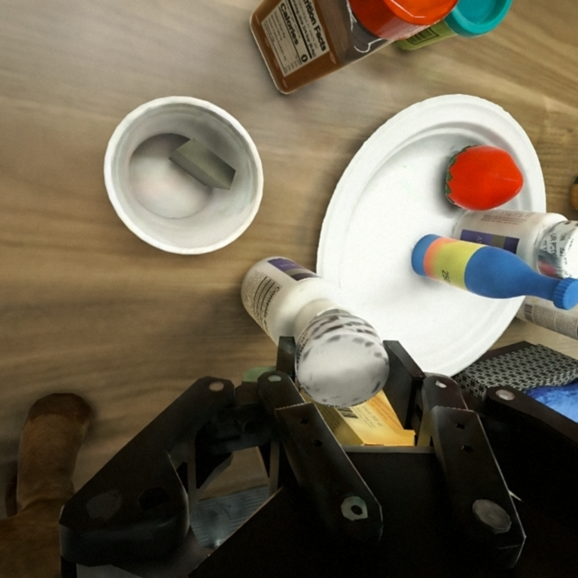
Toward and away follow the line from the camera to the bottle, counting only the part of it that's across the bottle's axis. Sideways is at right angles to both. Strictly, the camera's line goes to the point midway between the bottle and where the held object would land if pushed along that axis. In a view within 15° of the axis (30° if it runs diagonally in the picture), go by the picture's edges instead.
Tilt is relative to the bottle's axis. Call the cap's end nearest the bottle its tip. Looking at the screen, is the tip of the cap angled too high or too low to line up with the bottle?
Too high

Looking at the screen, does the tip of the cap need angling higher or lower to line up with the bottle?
Lower

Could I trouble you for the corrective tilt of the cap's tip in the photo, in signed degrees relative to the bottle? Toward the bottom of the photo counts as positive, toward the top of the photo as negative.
+20.0°

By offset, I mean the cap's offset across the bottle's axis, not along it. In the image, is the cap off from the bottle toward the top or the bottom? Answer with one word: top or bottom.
bottom

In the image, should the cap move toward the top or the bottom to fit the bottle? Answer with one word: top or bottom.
top

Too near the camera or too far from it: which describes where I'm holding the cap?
Too near the camera.

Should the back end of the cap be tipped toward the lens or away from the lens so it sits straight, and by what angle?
Away from the lens, 12.9°

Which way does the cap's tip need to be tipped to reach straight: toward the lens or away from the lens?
Toward the lens, by 12.9°.

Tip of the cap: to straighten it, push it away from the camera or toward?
Toward
